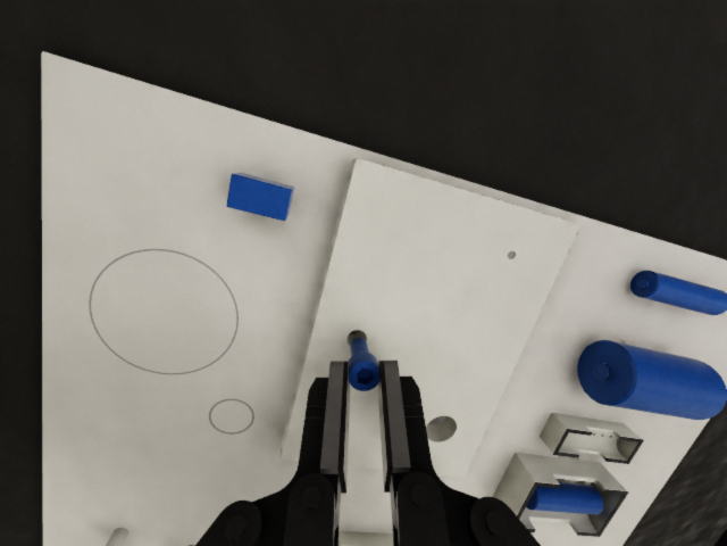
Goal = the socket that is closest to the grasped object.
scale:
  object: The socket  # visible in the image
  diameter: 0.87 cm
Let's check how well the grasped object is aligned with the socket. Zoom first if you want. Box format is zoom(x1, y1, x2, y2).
zoom(290, 270, 410, 390)
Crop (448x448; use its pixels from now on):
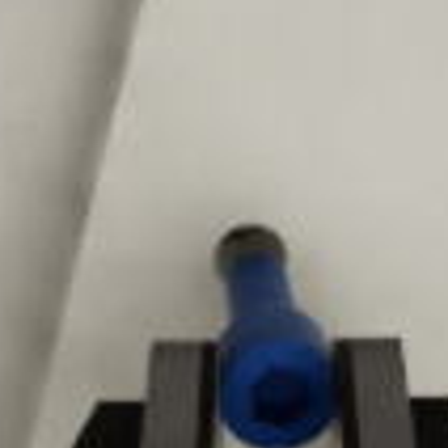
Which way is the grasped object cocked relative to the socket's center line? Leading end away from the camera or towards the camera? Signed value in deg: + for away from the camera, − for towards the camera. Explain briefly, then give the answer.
Leading end at (256, 281)
20 mm back along its center line: (273, 363)
If it were straight, that would be at (277, 381)
The difference has a component of 17.3 px towards the camera
At about 8.11 px/mm, that's 17.3 / 8.11 = 2.1 mm
Its tail end leans asin(2.1 / 20) = 6° that way, so its leading end points away from the camera
Final answer: 6
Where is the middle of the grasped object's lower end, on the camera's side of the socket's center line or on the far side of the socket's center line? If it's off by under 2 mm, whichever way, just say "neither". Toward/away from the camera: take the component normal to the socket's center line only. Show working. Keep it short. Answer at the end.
Leading end at (256, 281), socket at (250, 258)
Gap along the axis ≈ 2.8 mm
Pushed straight in, it lands at (253, 269)
Its miss has a component of 10.9 px away from the camera
Scale that way ≈ 7.18 px/mm
Offset = 10.9 / 7.18 = 1.5 mm
Final answer: neither
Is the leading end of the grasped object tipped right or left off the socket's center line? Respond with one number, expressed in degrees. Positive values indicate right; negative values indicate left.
0
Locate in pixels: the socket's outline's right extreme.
(285, 250)
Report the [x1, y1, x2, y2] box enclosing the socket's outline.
[214, 226, 285, 290]
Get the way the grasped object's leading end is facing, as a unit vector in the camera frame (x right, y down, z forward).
[-0.10, -0.21, 0.97]
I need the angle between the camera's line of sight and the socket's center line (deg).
30°
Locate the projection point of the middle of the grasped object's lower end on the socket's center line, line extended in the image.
(252, 270)
